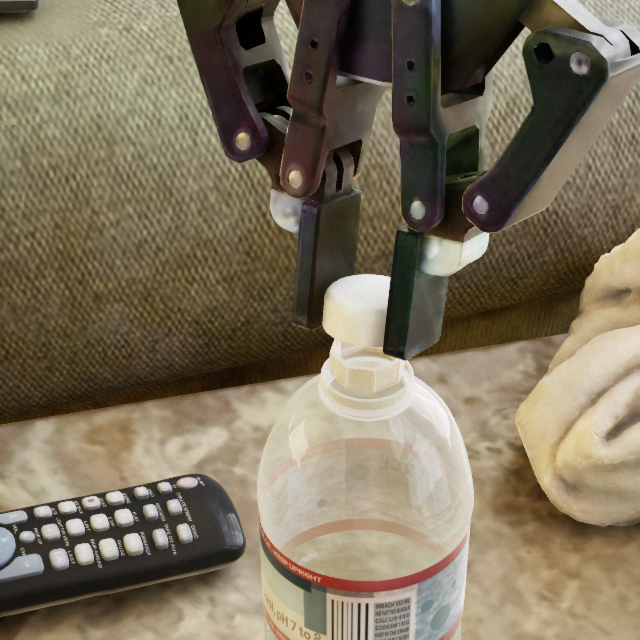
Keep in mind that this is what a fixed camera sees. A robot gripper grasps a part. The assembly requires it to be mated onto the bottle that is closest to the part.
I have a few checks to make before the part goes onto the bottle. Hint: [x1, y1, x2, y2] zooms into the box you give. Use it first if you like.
[310, 270, 440, 400]
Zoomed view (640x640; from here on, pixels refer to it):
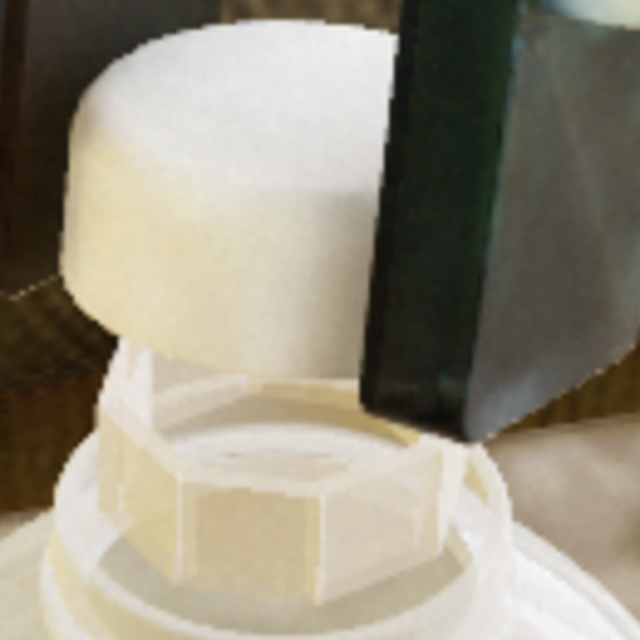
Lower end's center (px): (294, 278)
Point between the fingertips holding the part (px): (275, 312)
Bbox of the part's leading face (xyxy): [61, 179, 528, 382]
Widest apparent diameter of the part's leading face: 468 px
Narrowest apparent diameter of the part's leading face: 200 px
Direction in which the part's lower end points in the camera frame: [-0.05, 0.90, 0.43]
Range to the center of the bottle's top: 52.0 cm
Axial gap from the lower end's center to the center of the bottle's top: 5.8 mm
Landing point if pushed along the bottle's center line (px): (293, 359)
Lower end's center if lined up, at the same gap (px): (284, 303)

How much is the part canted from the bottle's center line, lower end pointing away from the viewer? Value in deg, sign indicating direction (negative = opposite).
-11.0

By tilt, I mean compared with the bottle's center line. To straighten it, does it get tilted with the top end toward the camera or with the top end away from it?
Top toward

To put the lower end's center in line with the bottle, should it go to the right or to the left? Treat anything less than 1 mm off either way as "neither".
neither

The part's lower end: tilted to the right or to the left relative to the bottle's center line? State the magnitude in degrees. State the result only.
Left, 2.3 degrees

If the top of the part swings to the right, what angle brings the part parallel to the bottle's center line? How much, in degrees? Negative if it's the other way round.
-2.3

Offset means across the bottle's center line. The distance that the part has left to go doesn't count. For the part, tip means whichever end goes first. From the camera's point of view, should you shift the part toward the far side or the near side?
The near side

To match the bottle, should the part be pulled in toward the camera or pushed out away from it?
Pulled in
